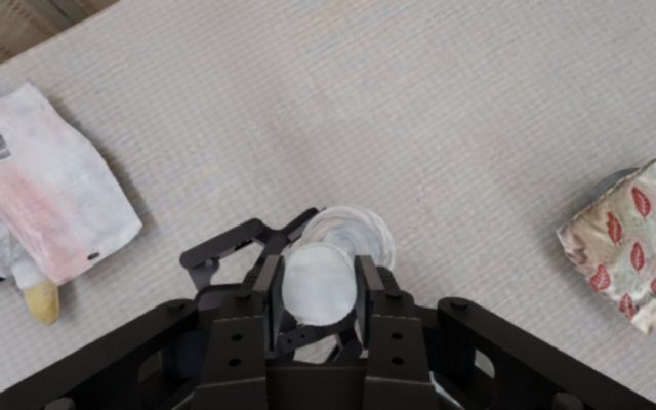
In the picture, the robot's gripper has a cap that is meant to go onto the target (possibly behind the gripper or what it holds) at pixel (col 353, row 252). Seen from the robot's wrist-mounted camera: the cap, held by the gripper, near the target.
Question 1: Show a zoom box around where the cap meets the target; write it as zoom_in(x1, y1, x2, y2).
zoom_in(230, 150, 410, 330)
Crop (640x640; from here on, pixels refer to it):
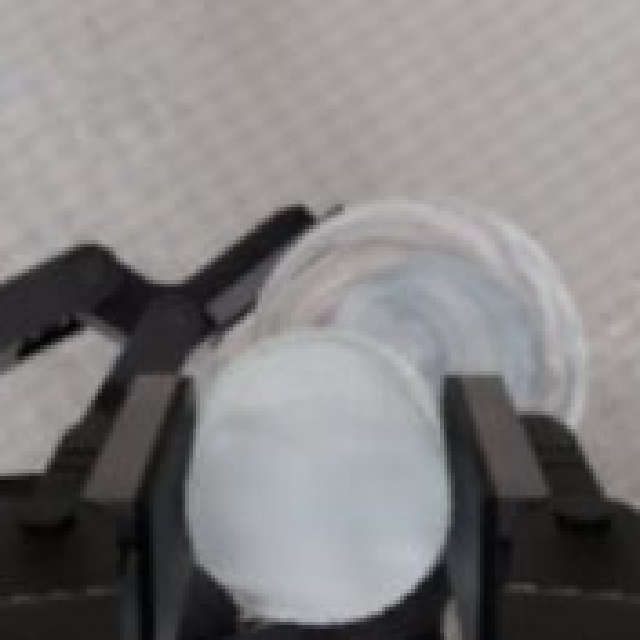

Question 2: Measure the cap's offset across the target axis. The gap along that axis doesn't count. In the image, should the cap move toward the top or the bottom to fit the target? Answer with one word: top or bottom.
top

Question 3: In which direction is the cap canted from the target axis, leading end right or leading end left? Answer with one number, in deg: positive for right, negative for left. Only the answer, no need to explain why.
1

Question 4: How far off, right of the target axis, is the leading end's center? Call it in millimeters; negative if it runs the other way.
-16.0

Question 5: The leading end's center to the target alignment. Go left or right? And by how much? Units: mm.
right, 16.0 mm

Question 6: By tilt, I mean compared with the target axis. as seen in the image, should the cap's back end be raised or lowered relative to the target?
it should be raised.

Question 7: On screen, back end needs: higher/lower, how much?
Higher, 25°
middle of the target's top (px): (440,364)
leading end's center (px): (319,444)
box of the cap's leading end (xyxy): [195, 327, 443, 554]
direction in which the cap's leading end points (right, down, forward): [0.00, -0.29, 0.96]

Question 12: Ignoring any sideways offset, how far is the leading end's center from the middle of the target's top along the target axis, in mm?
Can't tell exactly when looking along the axis: about 0 to 17 mm. A side view would settle it.
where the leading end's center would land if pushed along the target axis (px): (319,438)
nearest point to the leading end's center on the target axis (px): (449,363)
